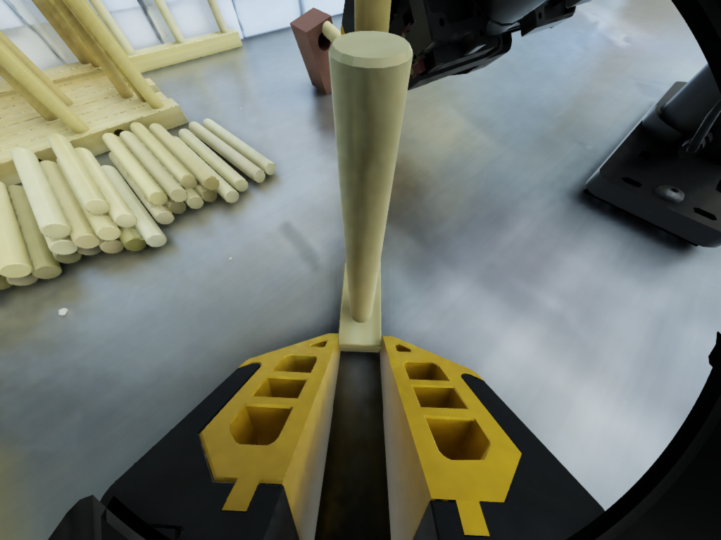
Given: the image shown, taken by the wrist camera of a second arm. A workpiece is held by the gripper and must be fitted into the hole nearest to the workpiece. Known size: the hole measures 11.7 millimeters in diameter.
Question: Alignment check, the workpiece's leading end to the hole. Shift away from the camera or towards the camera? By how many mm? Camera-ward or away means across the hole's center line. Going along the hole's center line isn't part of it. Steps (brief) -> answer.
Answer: Leading end at [326, 28], hole at [324, 41]
Gap along the axis ≈ 5.1 mm
Pushed straight in, it lands at [323, 26]
Its miss has a component of 3.8 px towards the camera
Scale that way ≈ 1.14 px/mm
Offset = 3.8 / 1.14 = 3.3 mm
Answer: away, 3.3 mm
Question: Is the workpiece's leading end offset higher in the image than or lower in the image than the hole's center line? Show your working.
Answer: Leading end at [326, 28], hole at [324, 41]
Gap along the axis ≈ 5.1 mm
Pushed straight in, it lands at [323, 26]
Its miss has a component of 13.3 px up in the image
Scale that way ≈ 1.63 px/mm
Offset = 13.3 / 1.63 = 8.2 mm
Answer: higher
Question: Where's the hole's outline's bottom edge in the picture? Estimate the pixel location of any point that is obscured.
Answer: [322, 50]
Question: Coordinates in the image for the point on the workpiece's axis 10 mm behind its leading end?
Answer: [333, 34]
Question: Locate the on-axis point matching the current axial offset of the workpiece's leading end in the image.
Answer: [327, 43]
